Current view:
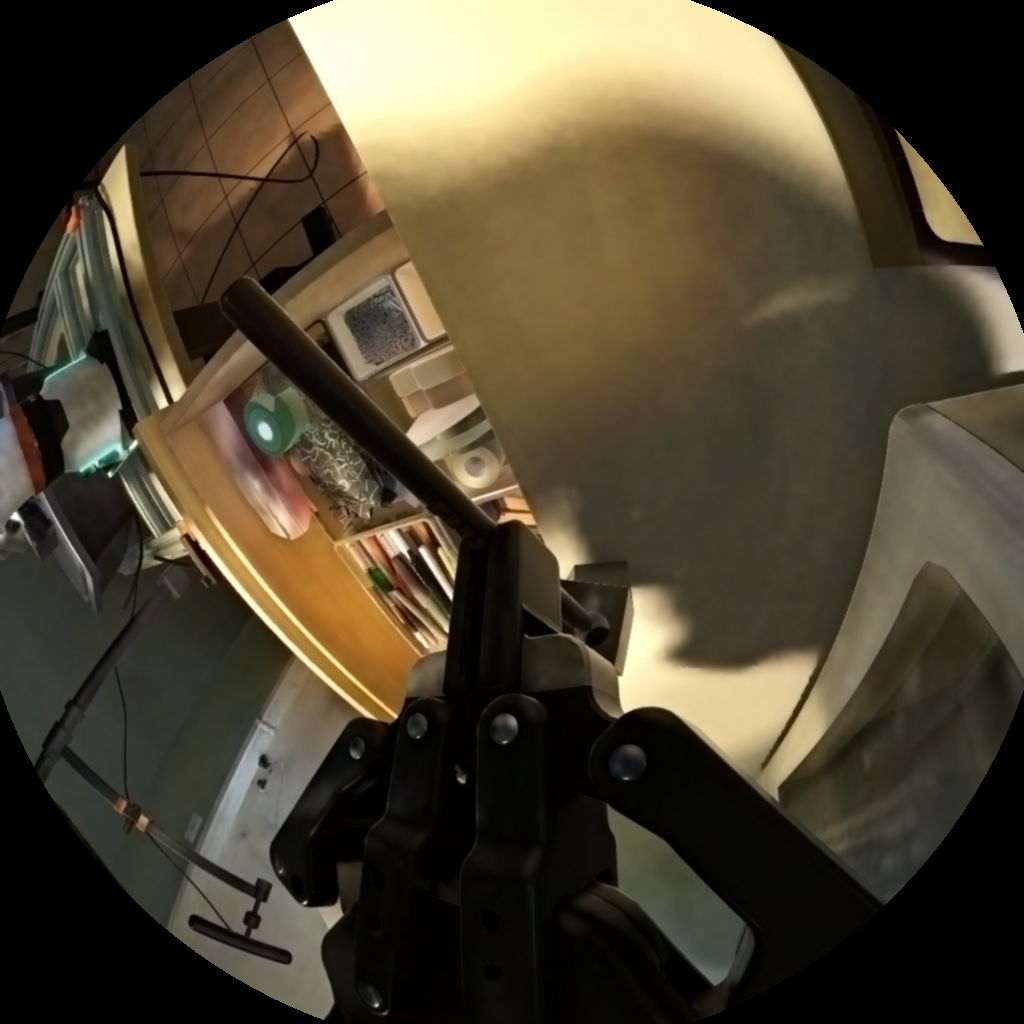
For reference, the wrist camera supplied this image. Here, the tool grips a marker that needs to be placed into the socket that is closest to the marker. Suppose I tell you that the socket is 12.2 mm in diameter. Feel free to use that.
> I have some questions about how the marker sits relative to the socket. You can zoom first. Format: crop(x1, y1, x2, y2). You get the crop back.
crop(540, 590, 640, 690)
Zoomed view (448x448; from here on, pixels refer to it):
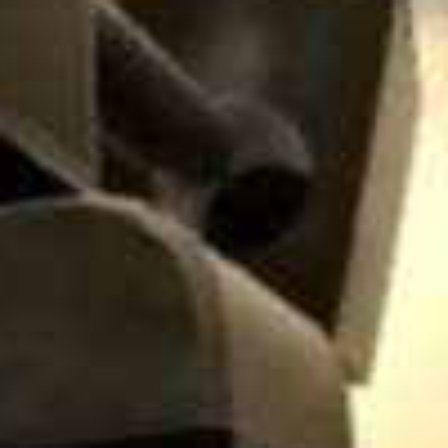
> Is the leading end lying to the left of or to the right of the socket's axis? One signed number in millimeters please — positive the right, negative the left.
0.1
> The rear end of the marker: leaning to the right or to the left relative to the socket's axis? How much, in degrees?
12° left
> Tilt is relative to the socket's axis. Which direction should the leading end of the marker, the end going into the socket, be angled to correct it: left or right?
left
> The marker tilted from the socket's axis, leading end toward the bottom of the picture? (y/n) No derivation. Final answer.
yes
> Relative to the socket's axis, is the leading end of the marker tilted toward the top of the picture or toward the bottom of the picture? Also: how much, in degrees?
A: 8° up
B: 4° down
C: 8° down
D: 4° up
C
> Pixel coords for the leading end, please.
(227, 177)
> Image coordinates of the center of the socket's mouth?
(231, 178)
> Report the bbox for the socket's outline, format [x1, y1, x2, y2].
[155, 103, 309, 255]
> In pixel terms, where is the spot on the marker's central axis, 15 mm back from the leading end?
(146, 106)
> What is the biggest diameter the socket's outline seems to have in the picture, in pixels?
158
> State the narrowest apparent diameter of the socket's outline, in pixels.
149
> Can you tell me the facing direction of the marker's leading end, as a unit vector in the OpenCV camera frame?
[0.53, 0.57, 0.63]
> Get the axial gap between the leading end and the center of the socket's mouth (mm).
2.8
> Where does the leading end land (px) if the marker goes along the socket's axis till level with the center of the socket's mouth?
(233, 185)
